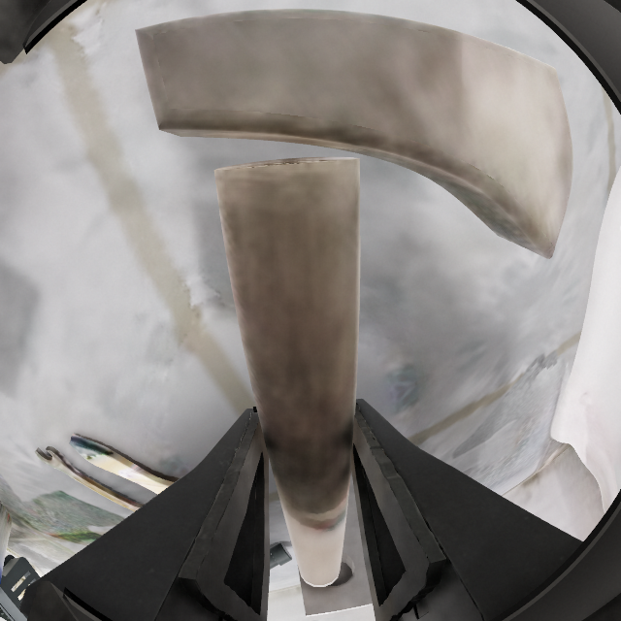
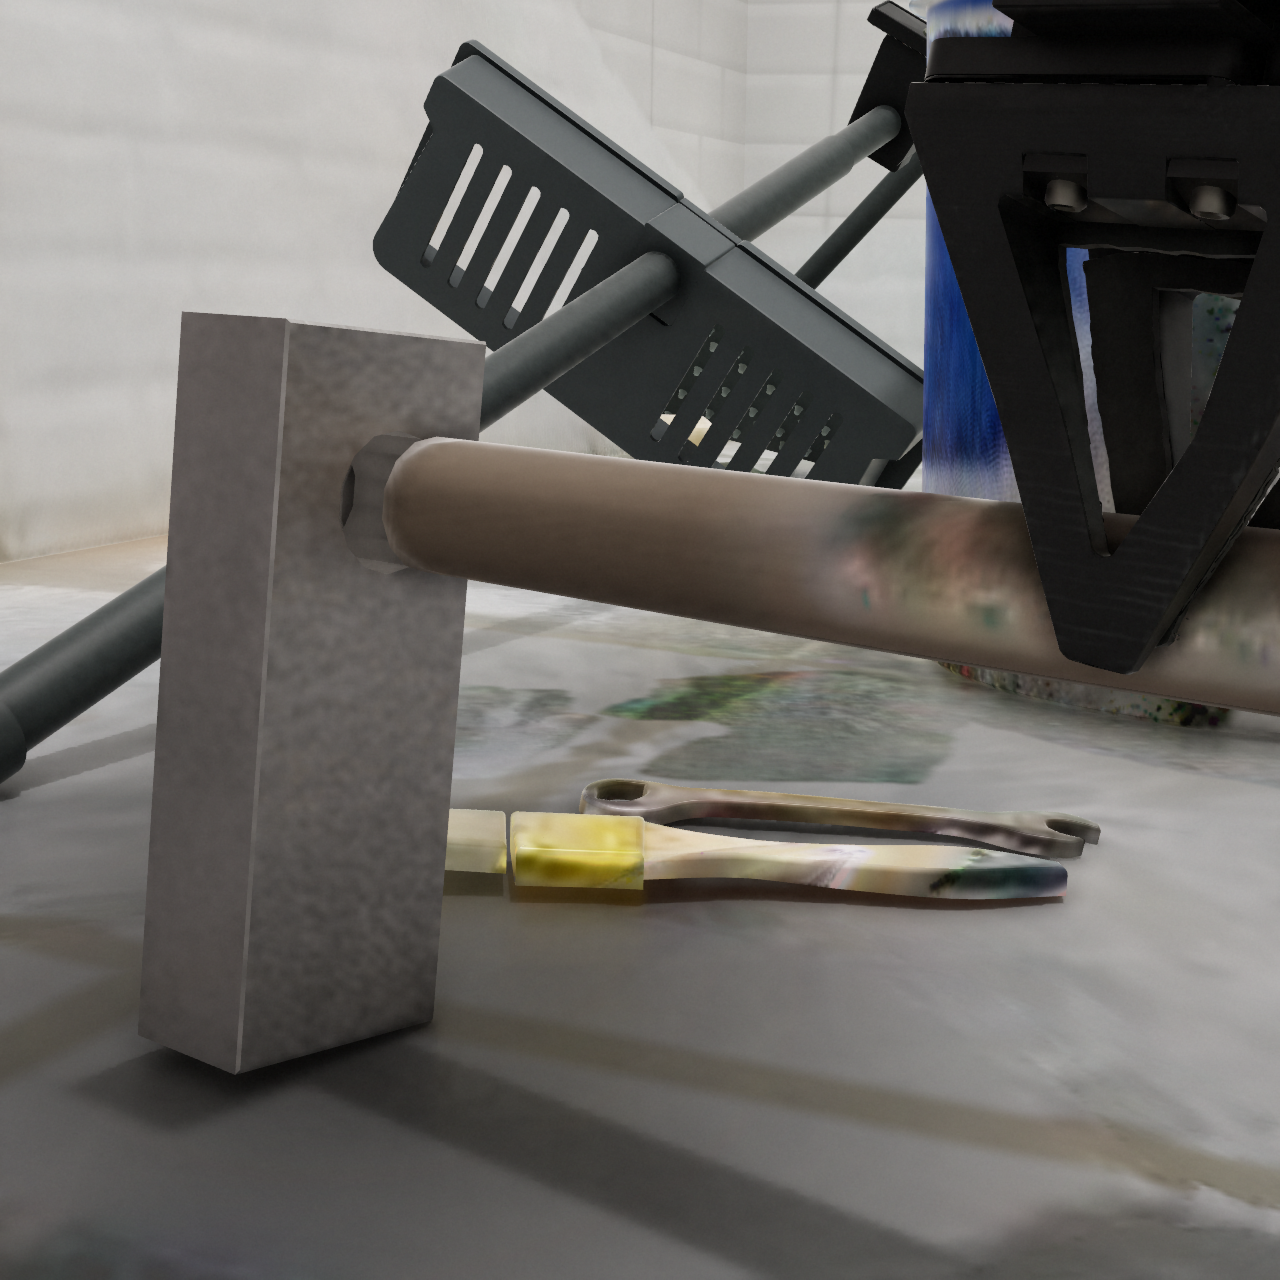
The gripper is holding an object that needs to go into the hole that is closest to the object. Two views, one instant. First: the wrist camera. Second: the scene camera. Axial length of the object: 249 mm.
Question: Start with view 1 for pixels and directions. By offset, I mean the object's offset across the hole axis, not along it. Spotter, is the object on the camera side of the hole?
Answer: Yes
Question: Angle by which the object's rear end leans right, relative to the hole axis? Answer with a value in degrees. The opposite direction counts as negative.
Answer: -0.4
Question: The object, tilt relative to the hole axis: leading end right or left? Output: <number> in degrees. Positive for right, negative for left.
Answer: 0.4
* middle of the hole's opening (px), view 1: (333, 568)
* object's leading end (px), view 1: (319, 569)
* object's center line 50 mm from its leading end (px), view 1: (315, 547)
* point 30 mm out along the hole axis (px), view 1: (333, 555)
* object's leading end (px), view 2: (429, 504)
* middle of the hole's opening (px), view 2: (393, 502)
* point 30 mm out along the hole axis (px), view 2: (512, 519)
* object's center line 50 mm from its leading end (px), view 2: (637, 533)
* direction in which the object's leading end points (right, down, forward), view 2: [-0.79, -0.14, 0.59]
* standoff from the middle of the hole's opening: 1.0 mm
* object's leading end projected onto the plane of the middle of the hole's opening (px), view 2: (425, 503)
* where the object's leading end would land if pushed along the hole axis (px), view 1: (320, 570)
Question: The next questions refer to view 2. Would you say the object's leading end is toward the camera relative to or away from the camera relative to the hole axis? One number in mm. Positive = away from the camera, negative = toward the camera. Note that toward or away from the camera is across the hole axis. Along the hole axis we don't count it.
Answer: 8.9
